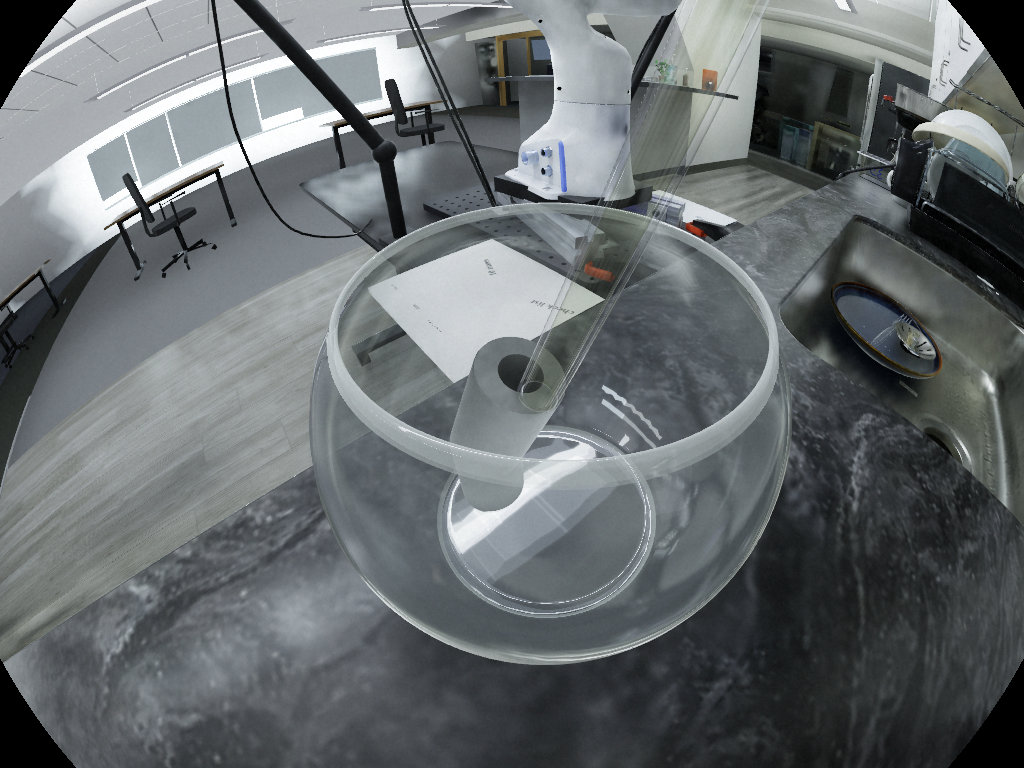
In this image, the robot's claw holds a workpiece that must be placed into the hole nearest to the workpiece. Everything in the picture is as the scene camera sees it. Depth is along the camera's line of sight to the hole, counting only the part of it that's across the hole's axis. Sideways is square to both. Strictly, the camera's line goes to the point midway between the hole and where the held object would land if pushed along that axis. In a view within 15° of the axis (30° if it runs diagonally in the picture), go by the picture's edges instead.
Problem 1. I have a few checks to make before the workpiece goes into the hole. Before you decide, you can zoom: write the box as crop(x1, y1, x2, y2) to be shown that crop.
crop(430, 290, 660, 520)
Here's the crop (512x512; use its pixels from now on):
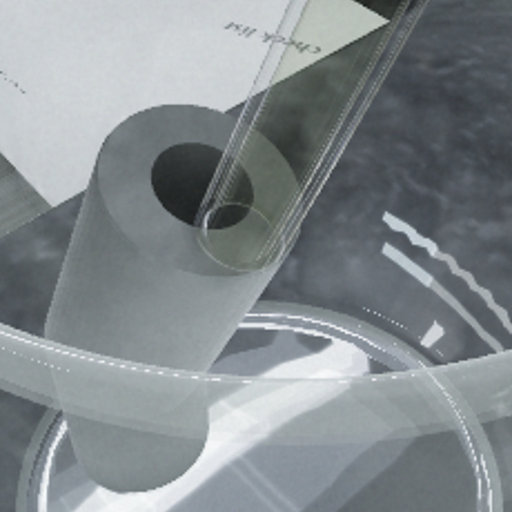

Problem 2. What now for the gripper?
Move the workpiece 6 mm left and 5 mm to the far side. Then slide it straight in.
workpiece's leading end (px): [239, 233]
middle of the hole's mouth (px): [202, 184]
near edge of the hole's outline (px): [182, 221]
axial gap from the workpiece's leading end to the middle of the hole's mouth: 1 mm
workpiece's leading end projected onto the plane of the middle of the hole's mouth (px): [236, 239]
